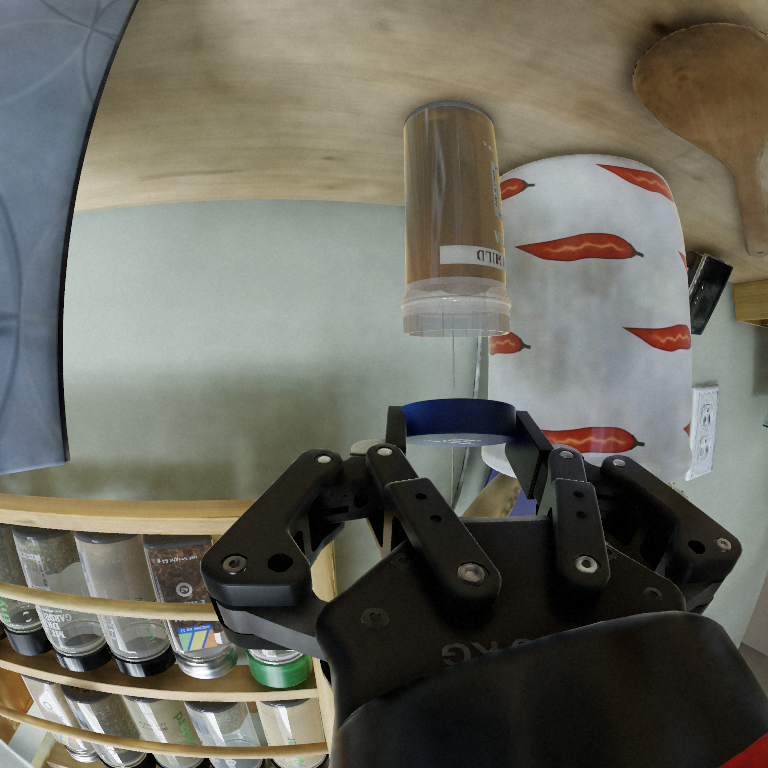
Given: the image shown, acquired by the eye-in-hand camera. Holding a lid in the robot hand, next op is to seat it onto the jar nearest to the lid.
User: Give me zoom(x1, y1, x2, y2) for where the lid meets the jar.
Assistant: zoom(350, 240, 570, 460)
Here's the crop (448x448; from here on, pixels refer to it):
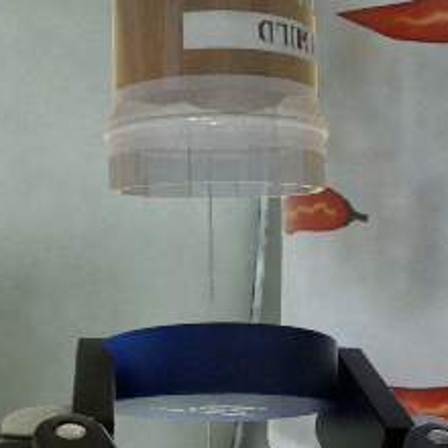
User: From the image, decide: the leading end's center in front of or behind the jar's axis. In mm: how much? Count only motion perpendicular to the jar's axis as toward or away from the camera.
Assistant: Hard to tell from this view: somewhere between 15 mm in front and 9 mm behind. I'd look again from closer, or from another side.
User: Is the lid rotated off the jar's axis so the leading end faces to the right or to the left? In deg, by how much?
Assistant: 1° left
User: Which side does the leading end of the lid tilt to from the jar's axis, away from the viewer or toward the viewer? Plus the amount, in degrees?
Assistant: 18° away
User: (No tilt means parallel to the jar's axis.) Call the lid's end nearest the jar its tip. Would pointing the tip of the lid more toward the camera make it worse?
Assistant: No
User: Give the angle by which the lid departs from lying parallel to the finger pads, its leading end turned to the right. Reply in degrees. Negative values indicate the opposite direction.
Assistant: -1
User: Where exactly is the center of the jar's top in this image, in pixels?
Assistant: (216, 191)
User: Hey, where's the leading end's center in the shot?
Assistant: (218, 348)
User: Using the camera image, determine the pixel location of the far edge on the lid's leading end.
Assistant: (218, 368)
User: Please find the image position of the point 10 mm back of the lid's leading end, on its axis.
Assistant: (218, 395)
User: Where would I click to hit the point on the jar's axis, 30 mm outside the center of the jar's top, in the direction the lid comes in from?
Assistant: (217, 337)
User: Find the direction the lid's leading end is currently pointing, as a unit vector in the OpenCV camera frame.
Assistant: [0.03, -0.97, 0.26]
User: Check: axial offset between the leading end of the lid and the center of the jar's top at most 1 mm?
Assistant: no
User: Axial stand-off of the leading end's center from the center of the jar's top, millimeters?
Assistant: 33 mm
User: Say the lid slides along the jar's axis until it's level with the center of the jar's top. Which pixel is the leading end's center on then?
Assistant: (217, 192)
